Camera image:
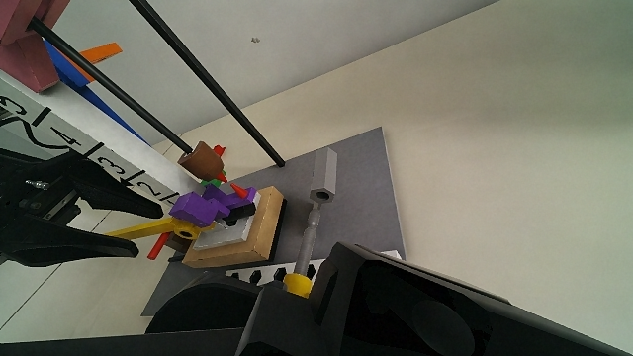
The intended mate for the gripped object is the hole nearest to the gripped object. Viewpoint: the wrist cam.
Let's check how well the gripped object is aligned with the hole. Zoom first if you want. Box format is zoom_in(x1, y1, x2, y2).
zoom_in(270, 160, 370, 260)
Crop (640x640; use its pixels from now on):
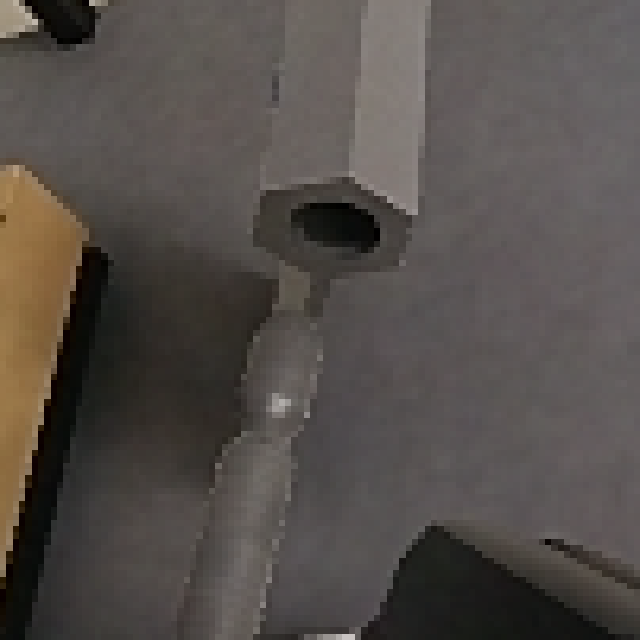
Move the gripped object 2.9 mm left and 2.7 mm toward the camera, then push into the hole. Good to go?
No. That move goes the wrong way. Swing the gripped object's back end 6° right and 4° away from the camera, pivoting on its leading end. Move the gripped object 2.9 mm right and 2.7 mm toward the camera. Then slide it straight in.
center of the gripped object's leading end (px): (294, 319)
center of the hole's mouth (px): (332, 231)
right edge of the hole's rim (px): (380, 236)
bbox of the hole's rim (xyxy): [284, 201, 381, 260]
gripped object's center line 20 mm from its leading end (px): (251, 489)
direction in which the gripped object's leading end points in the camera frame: [0.20, -0.68, 0.70]
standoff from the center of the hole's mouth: 9.7 mm
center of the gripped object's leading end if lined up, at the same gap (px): (324, 307)
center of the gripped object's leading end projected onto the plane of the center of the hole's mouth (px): (303, 243)
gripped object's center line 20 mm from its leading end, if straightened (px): (273, 500)
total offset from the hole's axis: 4.0 mm
